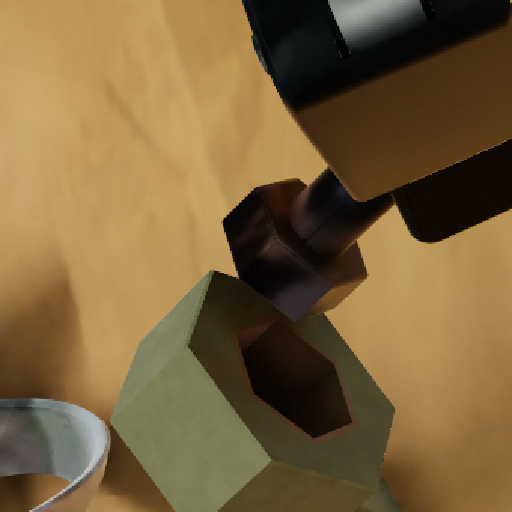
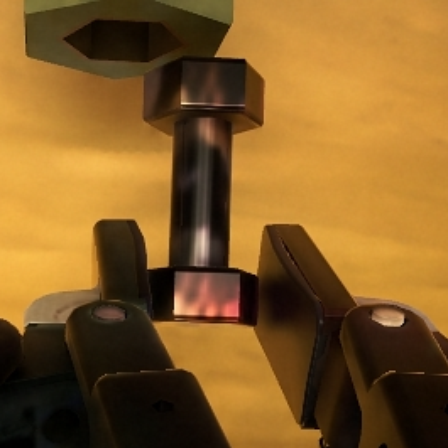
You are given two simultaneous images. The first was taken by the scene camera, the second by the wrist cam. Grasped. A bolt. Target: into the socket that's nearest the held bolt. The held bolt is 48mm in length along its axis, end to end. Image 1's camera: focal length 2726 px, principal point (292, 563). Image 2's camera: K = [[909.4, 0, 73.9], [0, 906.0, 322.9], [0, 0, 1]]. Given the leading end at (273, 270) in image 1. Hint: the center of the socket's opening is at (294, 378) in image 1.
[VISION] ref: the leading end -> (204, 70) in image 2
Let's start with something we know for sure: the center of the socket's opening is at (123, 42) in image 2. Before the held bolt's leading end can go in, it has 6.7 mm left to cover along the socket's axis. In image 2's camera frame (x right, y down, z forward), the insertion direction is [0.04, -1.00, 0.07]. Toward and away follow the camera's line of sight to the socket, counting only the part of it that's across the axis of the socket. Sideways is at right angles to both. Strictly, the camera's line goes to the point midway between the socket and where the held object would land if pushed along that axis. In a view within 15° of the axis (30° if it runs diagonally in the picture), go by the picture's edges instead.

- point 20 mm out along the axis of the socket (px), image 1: (375, 301)
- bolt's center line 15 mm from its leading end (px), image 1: (334, 211)
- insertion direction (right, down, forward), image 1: [-0.61, 0.55, 0.57]
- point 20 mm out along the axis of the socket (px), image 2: (119, 143)
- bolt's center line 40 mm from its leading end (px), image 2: (197, 281)
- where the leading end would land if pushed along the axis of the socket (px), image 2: (205, 35)
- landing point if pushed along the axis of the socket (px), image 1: (247, 296)

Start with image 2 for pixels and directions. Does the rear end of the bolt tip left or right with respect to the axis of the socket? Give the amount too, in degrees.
0.0°

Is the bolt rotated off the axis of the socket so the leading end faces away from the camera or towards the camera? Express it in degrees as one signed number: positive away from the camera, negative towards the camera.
-1.5

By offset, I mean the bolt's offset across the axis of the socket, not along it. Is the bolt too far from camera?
No

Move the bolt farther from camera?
Yes

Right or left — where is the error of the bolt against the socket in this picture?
Right

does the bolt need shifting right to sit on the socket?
no

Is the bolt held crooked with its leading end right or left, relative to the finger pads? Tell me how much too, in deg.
right, 1.6°
